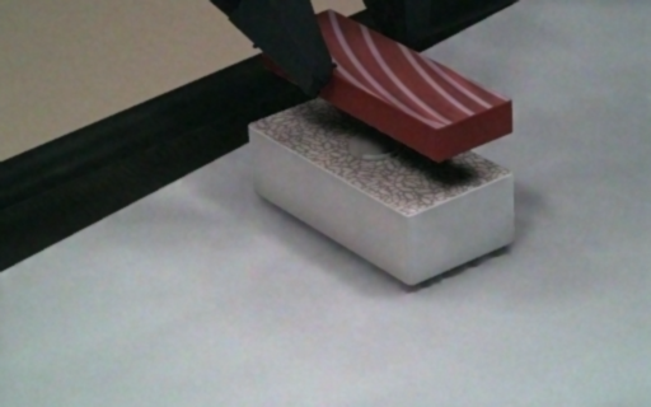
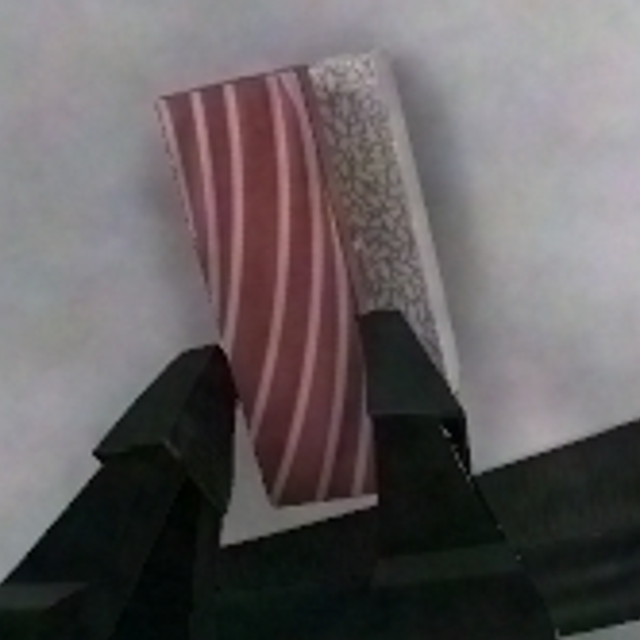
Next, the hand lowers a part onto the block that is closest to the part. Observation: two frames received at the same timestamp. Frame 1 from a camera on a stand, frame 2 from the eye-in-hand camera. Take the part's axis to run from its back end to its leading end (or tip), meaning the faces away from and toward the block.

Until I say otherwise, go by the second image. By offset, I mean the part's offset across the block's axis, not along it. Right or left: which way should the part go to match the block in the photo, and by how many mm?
Right, 3.4 mm

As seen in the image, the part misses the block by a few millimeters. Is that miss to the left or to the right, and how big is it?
To the left, 3.4 mm

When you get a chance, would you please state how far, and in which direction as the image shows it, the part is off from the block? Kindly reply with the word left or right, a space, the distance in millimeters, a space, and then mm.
left 3.4 mm

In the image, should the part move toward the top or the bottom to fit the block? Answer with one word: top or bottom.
top

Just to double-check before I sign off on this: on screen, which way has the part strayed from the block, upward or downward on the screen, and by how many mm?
Downward, 1.5 mm
